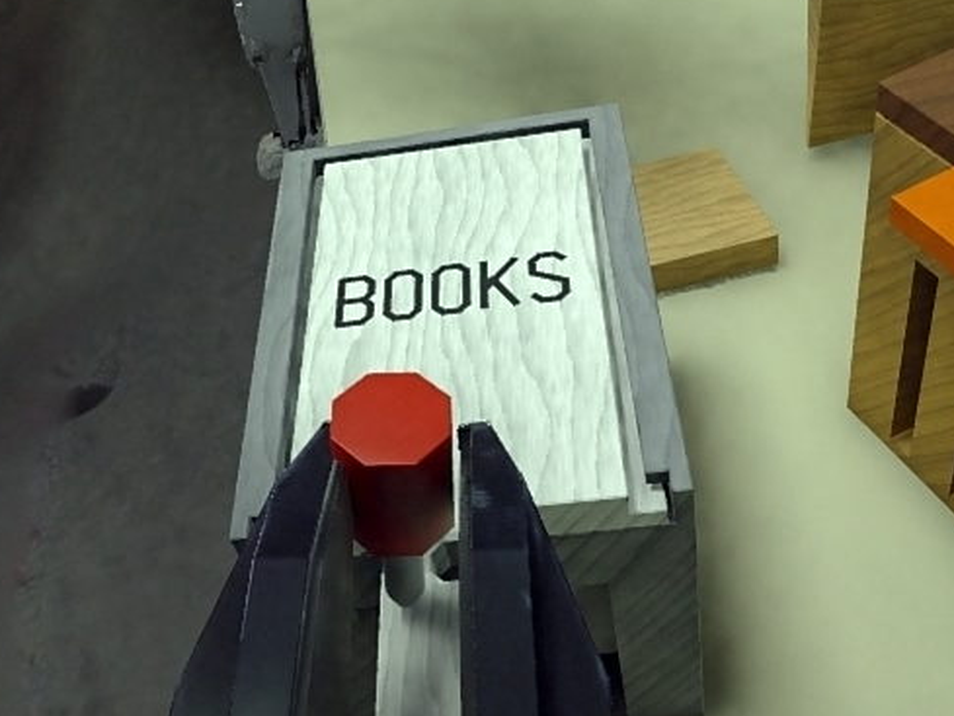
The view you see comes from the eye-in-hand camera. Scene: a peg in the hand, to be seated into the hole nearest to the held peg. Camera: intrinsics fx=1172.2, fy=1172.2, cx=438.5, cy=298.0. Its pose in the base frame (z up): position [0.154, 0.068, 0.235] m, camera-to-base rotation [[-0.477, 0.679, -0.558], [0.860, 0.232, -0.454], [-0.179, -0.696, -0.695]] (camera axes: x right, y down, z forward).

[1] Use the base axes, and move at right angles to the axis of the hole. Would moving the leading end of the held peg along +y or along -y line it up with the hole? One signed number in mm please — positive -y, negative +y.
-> -2.1
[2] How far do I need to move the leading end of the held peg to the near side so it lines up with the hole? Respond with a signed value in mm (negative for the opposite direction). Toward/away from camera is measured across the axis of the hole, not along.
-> -5.4
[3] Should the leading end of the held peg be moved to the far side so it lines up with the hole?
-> Yes
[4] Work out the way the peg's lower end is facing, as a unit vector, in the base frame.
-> [0.08, -0.14, -0.99]
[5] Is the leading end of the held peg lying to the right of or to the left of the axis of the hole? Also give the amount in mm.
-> Left, 8.6 mm
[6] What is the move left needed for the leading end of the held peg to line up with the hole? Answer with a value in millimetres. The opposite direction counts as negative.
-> -8.6
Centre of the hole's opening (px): [451, 556]
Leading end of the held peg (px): [406, 599]
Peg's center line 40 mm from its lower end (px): [392, 431]
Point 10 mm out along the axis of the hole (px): [440, 520]
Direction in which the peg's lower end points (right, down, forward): [0.02, 0.71, 0.70]
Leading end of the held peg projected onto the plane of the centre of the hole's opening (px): [408, 605]
